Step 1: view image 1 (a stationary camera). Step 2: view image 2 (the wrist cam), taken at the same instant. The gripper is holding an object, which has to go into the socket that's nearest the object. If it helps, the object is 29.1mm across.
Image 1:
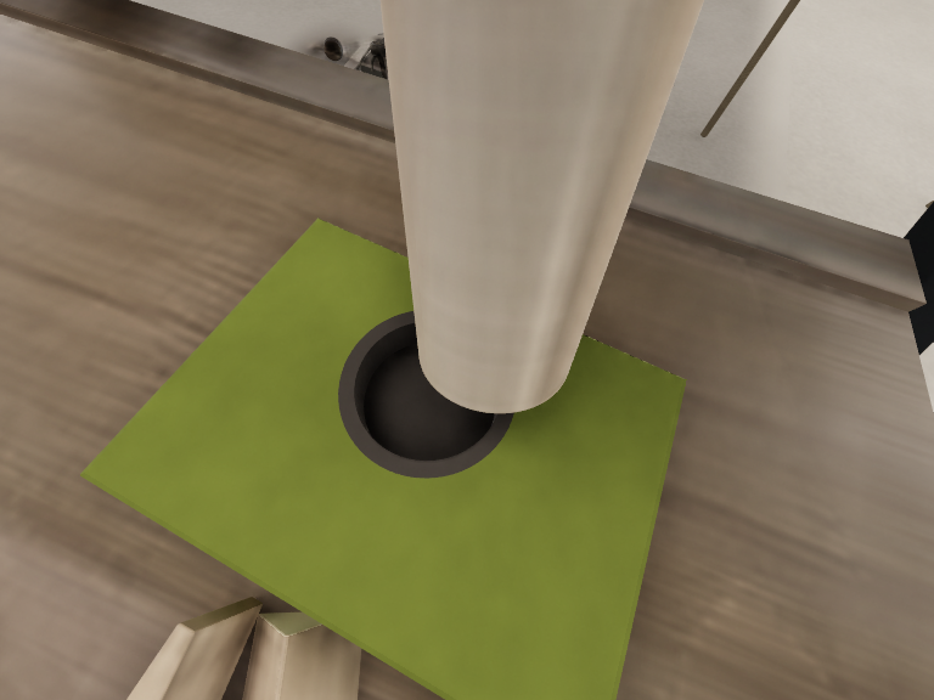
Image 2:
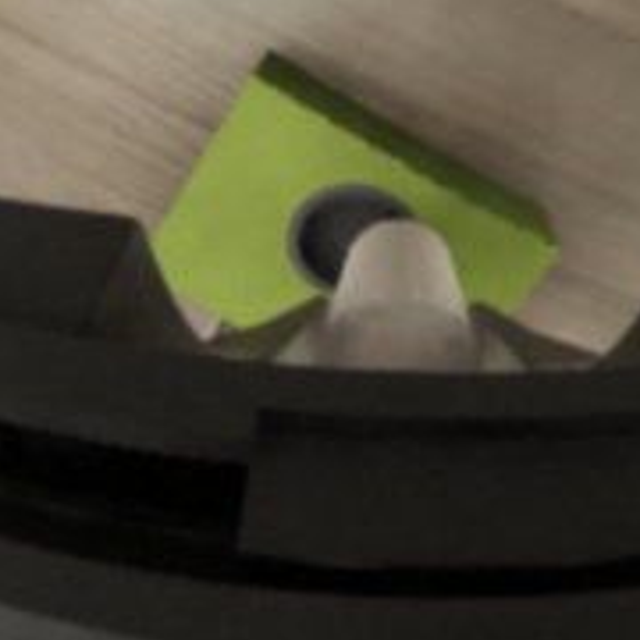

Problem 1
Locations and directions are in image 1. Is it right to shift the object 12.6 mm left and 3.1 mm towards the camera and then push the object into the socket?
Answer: Not yet. Swing the object's back end 4.0 deg right and 16.6 deg towards the camera, pivoting on its leading end. Then make that move, and slide it straight in.
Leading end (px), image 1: (494, 350)
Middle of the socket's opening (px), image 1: (429, 385)
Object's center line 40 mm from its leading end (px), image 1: (521, 114)
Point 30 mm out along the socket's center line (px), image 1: (424, 318)
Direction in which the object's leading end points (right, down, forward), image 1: [-0.02, 0.68, 0.74]
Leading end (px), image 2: (398, 269)
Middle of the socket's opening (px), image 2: (354, 244)
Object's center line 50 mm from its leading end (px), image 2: (398, 315)
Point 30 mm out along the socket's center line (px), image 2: (349, 295)
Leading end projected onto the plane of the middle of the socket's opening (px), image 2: (398, 243)
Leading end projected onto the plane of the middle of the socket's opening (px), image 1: (485, 379)

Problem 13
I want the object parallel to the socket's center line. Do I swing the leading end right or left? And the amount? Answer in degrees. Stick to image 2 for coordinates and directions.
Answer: Left, 1.2 deg

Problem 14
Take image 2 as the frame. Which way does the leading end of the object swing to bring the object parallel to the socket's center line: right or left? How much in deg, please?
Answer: Left, 1.2 deg

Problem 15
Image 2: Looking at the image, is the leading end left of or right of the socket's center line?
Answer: Right

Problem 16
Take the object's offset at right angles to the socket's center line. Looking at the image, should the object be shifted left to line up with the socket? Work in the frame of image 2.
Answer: Yes
